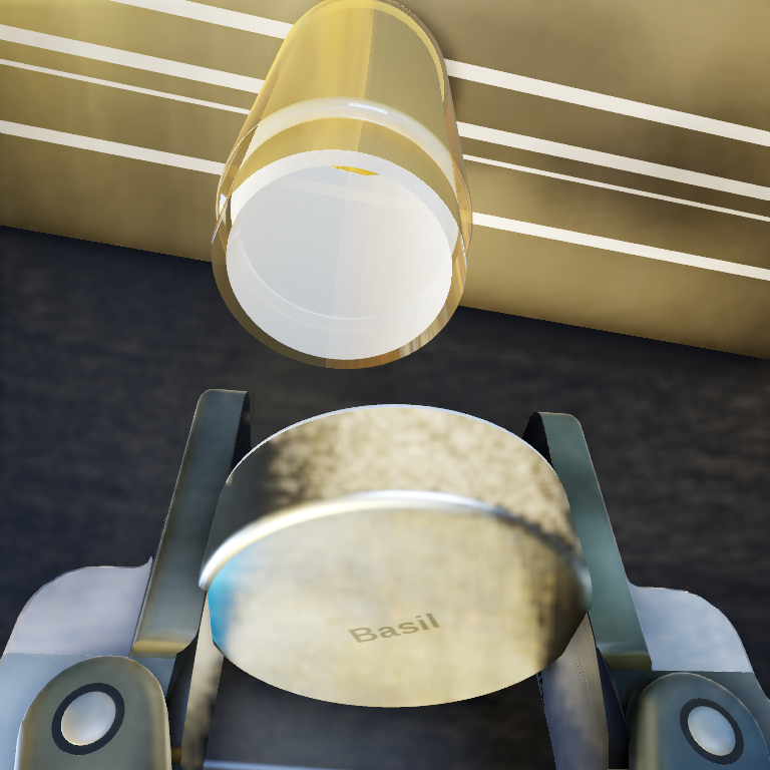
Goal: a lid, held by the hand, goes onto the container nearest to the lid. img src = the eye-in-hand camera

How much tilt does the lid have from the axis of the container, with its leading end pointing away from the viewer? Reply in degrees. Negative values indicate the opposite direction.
3

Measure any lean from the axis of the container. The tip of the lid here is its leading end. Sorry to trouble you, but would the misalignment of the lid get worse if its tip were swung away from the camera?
Yes

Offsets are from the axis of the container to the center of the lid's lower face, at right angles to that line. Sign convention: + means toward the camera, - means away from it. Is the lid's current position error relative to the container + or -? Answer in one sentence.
The error is -.

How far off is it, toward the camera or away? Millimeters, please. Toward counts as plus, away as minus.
-14.5 mm

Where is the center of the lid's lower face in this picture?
(392, 530)

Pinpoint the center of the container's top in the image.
(344, 236)

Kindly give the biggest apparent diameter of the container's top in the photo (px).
252

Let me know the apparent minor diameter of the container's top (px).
222

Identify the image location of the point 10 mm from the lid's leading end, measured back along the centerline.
(393, 601)

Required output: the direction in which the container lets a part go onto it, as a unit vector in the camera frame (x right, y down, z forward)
[0.01, -0.68, 0.73]

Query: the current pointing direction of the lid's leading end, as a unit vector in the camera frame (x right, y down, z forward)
[0.00, -0.64, 0.76]

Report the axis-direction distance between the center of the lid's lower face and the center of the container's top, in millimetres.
47.5

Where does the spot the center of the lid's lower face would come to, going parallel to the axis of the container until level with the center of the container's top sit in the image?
(393, 310)
